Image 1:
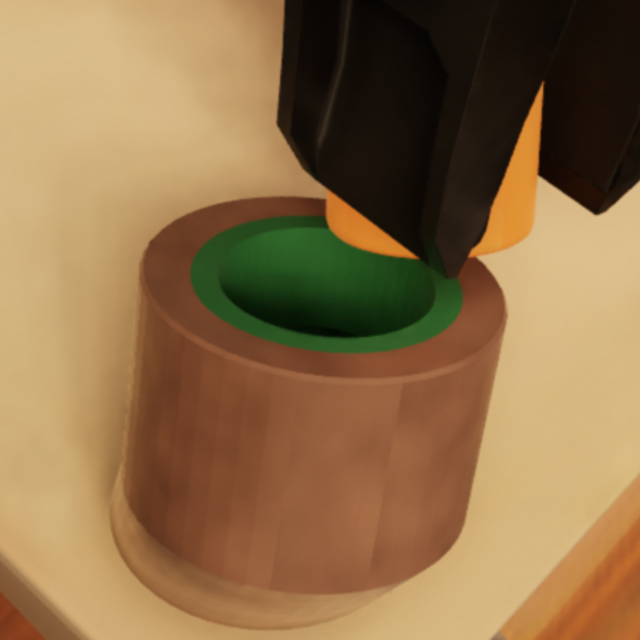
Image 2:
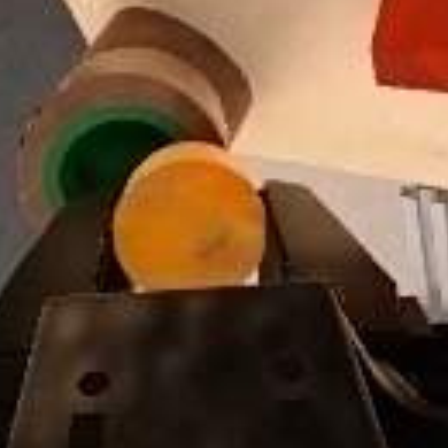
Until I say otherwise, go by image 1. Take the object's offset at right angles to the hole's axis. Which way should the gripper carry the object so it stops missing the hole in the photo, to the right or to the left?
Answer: It should carry it to the left.

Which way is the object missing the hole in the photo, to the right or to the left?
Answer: It's missing it to the right.

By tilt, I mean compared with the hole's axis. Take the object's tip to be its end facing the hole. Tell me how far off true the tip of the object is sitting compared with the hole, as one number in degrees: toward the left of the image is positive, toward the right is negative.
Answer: -7°

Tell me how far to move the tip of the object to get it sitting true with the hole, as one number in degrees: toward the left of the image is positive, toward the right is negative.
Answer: 7°

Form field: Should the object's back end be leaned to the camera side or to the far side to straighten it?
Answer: The back end should be leaned 8° to the camera side.

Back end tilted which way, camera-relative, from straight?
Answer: Away from the camera.

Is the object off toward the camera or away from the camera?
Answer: away from the camera

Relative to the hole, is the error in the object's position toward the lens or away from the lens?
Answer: Away from the lens

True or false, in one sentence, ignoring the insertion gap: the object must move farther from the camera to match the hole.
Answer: False, it must not move farther from the camera.
